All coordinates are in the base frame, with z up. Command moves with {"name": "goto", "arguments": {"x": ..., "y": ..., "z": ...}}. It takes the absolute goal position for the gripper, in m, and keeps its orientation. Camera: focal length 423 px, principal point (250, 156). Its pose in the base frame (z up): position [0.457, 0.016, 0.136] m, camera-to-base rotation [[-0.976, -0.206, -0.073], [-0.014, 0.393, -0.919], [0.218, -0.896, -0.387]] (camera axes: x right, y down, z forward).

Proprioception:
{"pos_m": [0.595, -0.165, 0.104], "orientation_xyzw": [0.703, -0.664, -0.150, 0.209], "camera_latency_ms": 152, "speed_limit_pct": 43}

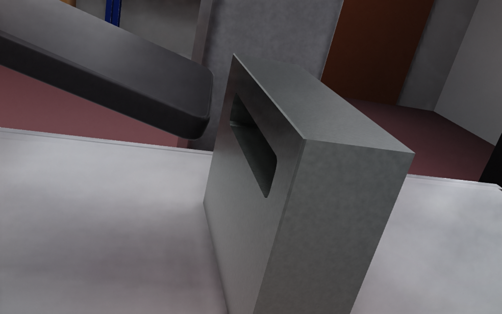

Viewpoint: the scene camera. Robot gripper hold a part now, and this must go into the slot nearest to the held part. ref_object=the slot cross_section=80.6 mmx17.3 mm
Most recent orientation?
[0.703, -0.664, -0.150, 0.209]
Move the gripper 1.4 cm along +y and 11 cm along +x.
{"name": "goto", "arguments": {"x": 0.705, "y": -0.151, "z": 0.104}}
